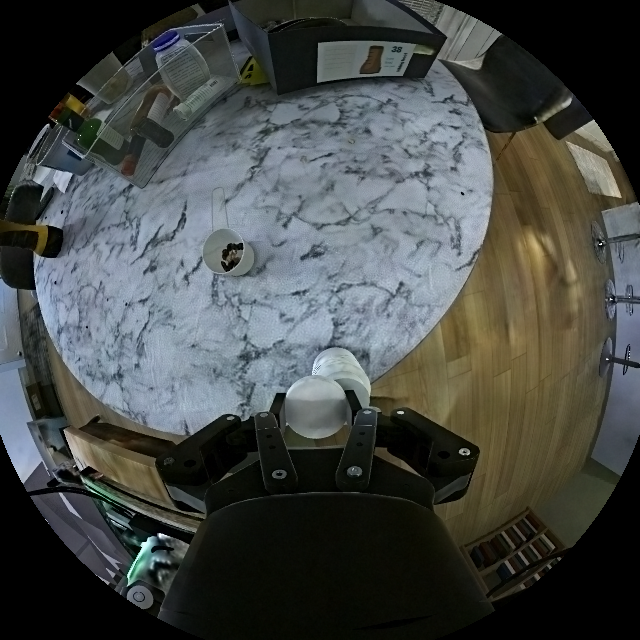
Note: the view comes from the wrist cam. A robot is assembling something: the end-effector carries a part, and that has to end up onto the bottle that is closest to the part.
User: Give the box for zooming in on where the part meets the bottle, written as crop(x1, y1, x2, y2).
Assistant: crop(240, 320, 400, 480)
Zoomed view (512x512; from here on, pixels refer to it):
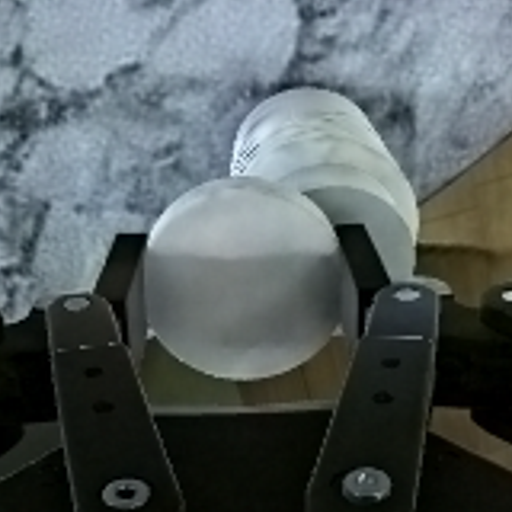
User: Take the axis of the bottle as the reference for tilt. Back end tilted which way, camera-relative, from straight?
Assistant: Toward the camera.
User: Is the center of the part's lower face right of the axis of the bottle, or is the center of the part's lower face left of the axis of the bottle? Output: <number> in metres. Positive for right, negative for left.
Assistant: -0.0212
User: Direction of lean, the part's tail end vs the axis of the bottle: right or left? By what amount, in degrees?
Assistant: 1 deg right
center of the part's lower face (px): (243, 270)
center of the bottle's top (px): (332, 264)
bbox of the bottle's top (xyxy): [247, 186, 415, 335]
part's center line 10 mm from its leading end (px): (243, 286)
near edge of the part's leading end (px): (231, 175)
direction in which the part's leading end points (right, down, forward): [-0.01, 0.01, 1.00]
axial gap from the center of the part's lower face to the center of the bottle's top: 0.0026 m
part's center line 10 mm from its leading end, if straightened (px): (242, 289)
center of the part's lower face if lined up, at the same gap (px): (333, 269)
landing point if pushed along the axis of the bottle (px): (243, 266)
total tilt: 5 deg
